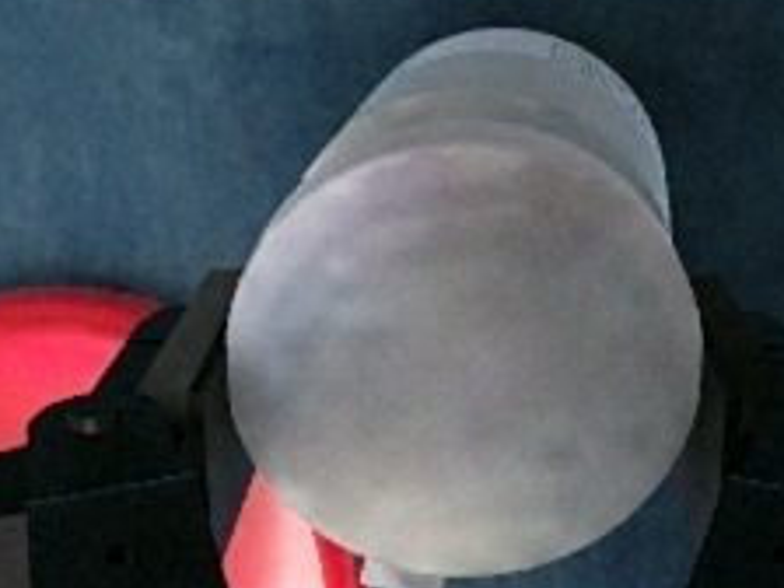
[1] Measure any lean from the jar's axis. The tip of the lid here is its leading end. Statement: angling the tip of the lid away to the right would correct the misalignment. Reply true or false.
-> true
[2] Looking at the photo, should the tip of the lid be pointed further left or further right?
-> It should be pointed further right.
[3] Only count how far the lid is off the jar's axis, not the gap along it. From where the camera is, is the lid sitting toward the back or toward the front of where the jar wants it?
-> back
